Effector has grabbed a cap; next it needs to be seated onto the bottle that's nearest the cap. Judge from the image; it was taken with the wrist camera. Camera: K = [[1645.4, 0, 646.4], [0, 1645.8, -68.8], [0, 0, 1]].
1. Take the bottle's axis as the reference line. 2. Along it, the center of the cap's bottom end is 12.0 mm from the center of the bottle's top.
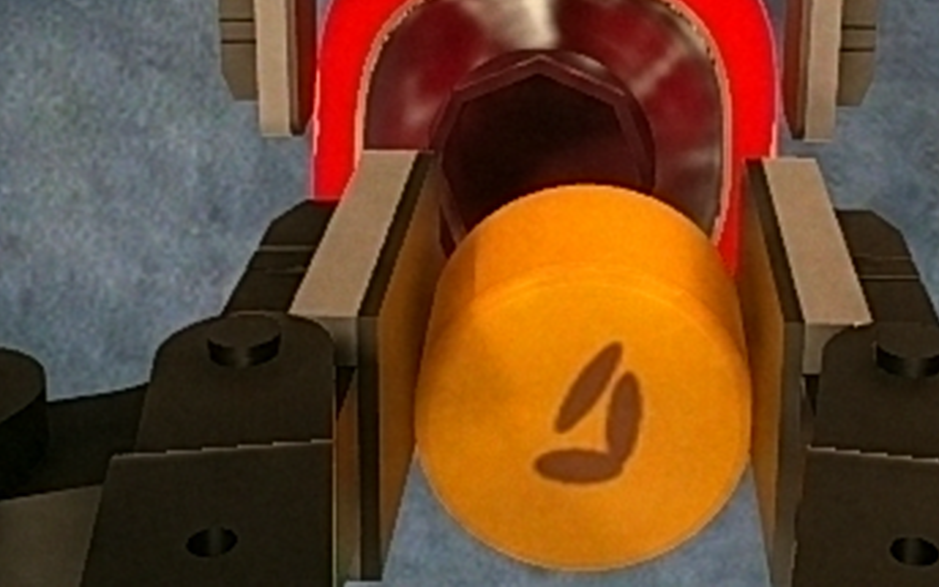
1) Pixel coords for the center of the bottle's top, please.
[536, 179]
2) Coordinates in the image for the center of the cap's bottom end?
[586, 329]
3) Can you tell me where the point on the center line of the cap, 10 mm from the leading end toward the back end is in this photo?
[585, 381]
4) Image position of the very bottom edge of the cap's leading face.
[586, 468]
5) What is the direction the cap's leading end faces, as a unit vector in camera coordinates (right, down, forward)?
[-0.03, -0.24, 0.97]
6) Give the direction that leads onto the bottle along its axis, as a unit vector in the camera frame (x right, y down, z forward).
[-0.04, 0.05, 1.00]
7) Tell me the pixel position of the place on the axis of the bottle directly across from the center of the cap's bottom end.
[533, 191]
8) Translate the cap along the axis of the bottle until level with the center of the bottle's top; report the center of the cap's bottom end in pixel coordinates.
[585, 306]
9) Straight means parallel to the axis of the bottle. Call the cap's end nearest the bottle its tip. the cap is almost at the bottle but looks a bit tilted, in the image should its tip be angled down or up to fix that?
its tip should be angled down.
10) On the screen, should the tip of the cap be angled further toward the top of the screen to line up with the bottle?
No
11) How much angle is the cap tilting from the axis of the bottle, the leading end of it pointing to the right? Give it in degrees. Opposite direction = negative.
1
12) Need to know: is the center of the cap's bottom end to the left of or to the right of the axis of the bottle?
right
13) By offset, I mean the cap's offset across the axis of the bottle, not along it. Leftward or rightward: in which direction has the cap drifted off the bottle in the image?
Rightward
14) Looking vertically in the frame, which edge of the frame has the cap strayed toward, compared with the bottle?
The bottom edge
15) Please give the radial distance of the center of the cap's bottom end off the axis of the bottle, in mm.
14.2
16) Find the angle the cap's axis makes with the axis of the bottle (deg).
17
